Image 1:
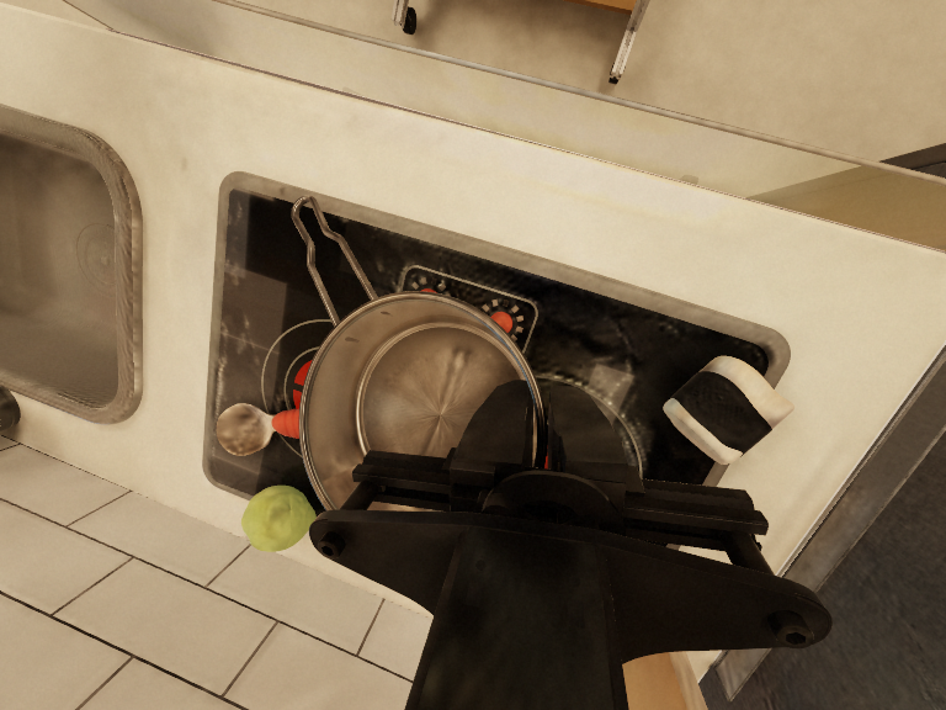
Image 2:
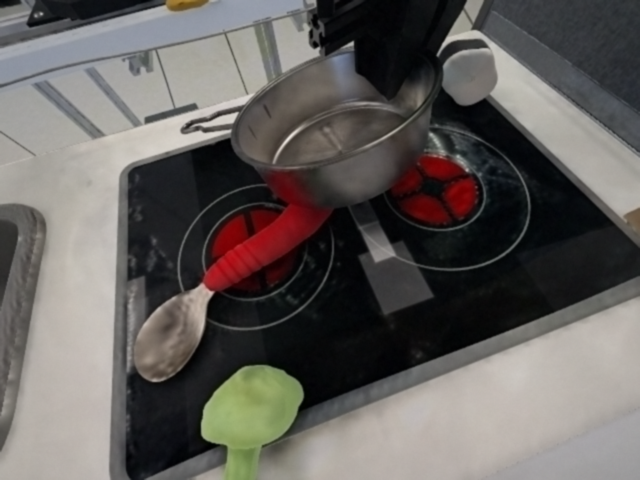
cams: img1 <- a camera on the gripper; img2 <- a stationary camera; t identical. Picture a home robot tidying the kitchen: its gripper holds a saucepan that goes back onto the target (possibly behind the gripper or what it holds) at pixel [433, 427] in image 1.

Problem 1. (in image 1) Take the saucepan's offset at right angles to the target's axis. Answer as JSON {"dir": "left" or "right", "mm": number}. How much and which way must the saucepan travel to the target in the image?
{"dir": "left", "mm": 12}

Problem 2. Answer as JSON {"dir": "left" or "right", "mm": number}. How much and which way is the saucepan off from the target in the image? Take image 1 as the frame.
{"dir": "right", "mm": 12}

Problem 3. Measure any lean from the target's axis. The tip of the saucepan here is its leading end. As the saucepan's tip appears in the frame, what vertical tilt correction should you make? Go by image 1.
Tip tilted up

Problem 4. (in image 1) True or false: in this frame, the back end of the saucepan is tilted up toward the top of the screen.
True

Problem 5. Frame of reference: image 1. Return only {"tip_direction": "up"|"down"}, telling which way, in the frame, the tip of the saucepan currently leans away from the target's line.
{"tip_direction": "down"}

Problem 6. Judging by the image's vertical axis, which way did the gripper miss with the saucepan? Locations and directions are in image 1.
Up

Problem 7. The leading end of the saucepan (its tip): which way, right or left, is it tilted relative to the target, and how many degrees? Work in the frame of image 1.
Right, 5°

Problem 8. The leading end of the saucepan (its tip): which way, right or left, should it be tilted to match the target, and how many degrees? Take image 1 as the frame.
Left, 5°

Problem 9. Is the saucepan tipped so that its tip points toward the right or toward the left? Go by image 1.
Its tip points toward the right.
